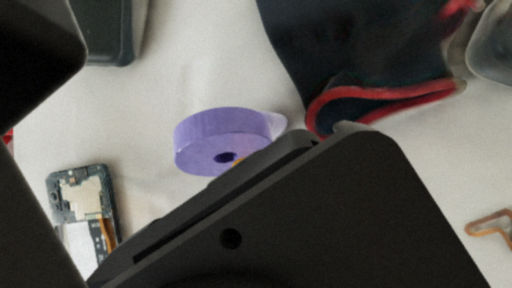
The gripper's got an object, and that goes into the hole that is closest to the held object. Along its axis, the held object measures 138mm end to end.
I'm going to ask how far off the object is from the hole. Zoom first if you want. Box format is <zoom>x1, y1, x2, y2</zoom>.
<zoom>180, 110, 280, 210</zoom>
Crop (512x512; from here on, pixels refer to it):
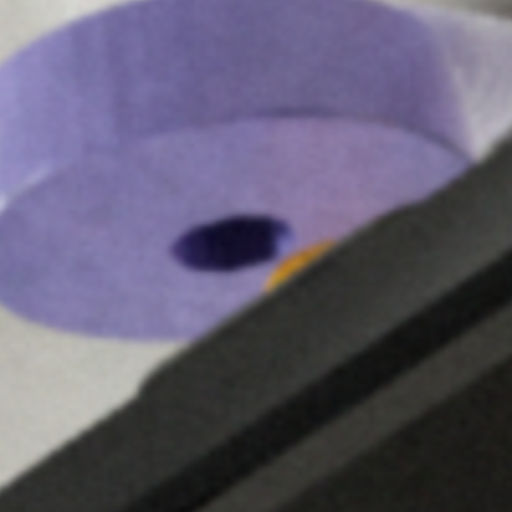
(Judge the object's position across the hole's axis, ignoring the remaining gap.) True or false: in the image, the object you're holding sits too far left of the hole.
False
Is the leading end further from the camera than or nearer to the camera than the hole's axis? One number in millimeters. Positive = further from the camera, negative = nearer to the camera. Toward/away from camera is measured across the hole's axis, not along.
1.4
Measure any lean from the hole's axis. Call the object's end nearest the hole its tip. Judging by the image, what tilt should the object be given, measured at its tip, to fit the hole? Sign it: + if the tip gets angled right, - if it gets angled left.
16°
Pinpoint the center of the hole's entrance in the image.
[234, 244]
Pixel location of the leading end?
[309, 263]
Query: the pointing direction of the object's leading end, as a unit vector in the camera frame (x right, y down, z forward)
[-0.44, -0.80, 0.41]
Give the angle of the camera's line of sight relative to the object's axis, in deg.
67
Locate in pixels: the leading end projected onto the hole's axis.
[238, 270]
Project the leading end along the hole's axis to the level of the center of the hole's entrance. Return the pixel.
[304, 239]
